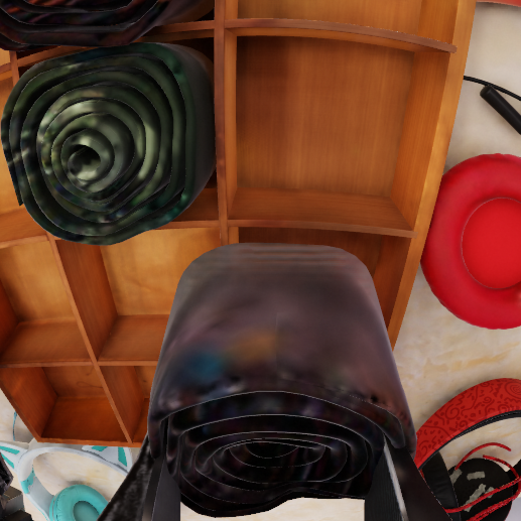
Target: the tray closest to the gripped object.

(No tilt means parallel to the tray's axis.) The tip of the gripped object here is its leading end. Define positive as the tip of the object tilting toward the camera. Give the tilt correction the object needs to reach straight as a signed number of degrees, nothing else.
-5
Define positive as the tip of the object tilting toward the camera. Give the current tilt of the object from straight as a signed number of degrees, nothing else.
5
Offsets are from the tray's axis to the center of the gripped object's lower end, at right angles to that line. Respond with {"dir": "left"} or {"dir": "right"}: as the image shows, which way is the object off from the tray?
{"dir": "left"}
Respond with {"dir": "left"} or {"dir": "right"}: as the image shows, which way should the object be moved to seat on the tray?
{"dir": "right"}
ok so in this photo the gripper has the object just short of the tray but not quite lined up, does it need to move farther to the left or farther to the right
farther to the right
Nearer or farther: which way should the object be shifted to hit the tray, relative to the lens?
Farther
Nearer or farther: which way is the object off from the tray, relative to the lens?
Nearer
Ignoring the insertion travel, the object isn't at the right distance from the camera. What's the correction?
Move it farther from the camera.
